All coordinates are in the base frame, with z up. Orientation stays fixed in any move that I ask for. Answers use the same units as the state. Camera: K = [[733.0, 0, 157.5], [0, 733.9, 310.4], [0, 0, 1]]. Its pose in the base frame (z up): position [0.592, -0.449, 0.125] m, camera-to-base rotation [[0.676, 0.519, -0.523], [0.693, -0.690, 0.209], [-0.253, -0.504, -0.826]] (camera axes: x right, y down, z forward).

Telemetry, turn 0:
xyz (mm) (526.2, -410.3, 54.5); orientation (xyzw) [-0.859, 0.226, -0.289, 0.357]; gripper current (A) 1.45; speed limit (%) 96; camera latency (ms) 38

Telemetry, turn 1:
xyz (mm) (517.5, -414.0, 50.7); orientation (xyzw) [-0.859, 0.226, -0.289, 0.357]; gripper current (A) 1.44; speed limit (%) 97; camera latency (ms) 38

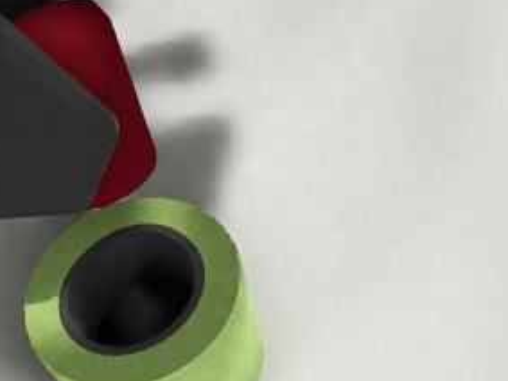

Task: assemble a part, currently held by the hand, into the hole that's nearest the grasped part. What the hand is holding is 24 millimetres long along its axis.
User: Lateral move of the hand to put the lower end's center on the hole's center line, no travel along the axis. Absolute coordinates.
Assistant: (525.7, -421.5, 50.7)

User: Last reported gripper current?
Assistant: 1.44 A

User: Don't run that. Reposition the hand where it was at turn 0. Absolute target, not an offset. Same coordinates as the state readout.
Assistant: (526.2, -410.3, 54.5)
